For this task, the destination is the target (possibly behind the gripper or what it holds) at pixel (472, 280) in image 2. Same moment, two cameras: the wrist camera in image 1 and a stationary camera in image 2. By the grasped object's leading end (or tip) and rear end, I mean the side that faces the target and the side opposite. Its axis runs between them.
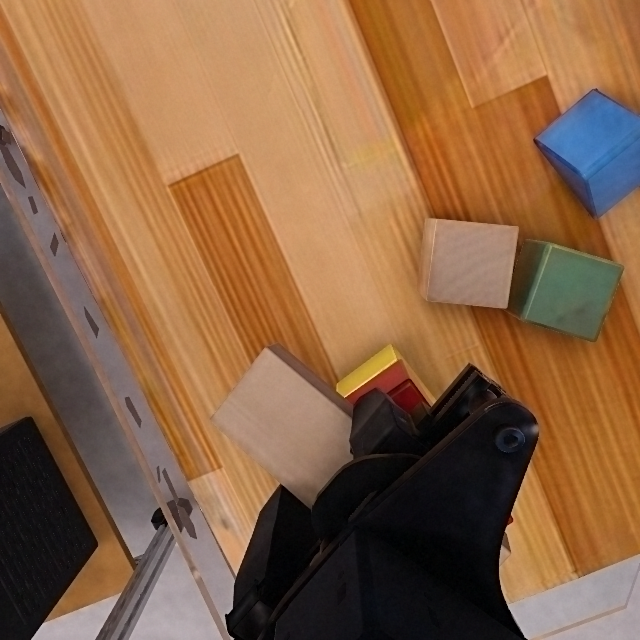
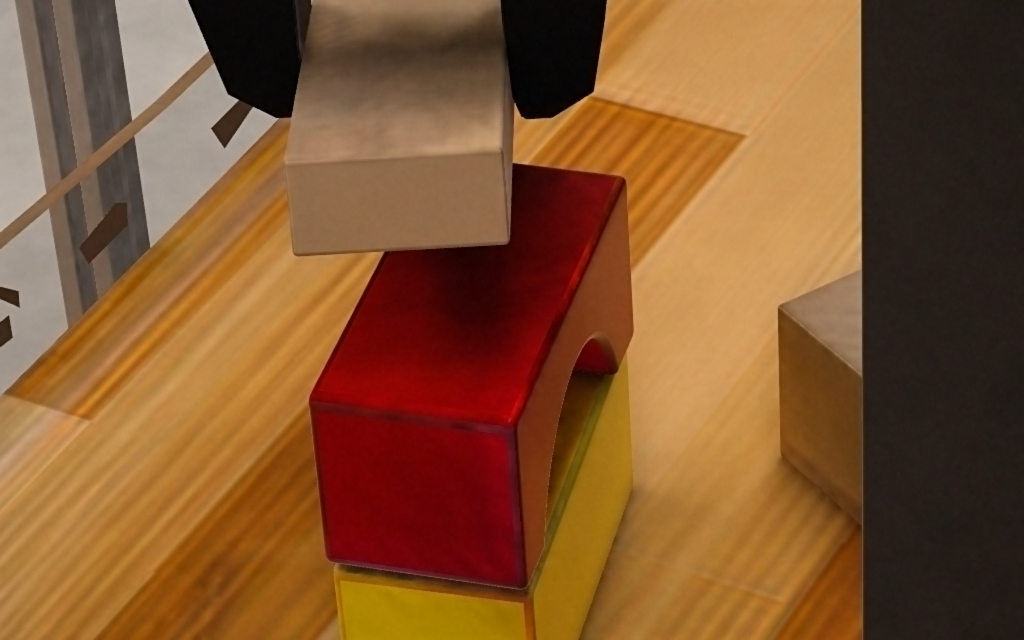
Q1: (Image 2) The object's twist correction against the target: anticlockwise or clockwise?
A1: The twist correction is clockwise.
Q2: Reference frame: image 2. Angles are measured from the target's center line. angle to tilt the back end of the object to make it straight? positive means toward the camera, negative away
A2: +12°
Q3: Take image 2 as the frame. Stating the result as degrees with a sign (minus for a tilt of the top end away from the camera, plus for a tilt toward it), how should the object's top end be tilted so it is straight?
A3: +12°
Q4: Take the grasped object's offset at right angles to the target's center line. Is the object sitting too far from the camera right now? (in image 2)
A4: Yes
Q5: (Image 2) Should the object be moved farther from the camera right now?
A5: No
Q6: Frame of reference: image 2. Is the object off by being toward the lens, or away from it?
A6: Away from the lens, 23 mm.
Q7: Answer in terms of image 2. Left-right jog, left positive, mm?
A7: -6 mm
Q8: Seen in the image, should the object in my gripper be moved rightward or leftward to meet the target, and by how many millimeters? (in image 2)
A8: Rightward, 6 mm
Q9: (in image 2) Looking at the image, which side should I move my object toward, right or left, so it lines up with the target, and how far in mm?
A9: Right, 6 mm
